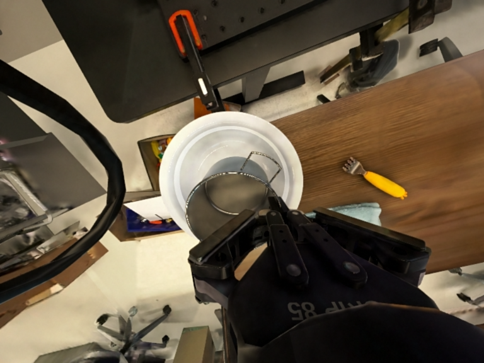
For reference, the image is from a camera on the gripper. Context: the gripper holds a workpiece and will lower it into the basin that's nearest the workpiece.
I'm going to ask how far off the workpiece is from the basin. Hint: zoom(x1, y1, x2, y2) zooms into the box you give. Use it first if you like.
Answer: zoom(110, 0, 370, 260)
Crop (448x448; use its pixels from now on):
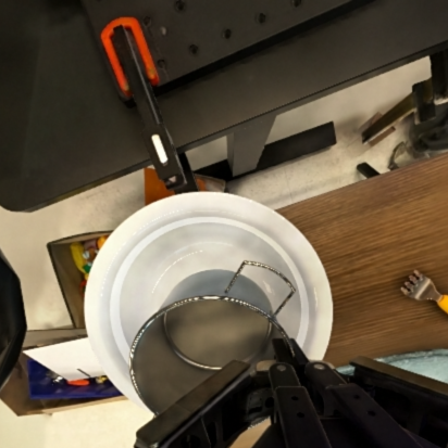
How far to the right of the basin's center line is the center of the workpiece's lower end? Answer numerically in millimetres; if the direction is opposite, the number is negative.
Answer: 8.0
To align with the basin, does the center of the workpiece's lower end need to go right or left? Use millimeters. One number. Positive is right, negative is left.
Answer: -8.0
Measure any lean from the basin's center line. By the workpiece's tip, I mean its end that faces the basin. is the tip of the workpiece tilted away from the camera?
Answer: no
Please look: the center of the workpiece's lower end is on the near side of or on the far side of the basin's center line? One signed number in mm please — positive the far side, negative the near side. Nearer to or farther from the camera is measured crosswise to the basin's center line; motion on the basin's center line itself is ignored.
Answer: -4.9
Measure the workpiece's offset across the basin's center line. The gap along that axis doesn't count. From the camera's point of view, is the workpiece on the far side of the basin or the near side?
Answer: The near side
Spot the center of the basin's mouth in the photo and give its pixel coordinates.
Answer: (207, 323)
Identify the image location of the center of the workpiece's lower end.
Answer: (217, 323)
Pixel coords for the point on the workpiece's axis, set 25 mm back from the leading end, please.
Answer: (216, 339)
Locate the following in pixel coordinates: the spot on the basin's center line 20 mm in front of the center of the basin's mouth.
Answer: (206, 331)
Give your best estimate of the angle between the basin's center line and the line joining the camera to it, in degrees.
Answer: 20
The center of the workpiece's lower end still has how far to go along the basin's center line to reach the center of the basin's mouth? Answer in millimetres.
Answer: Hard to tell from this far: roughly 5 to 28 mm. A closer look would help.
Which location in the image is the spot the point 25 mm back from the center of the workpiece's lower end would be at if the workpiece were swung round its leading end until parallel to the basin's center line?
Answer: (216, 335)
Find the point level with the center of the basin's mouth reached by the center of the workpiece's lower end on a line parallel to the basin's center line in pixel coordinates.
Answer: (218, 319)
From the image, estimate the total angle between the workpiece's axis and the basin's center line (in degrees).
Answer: 6
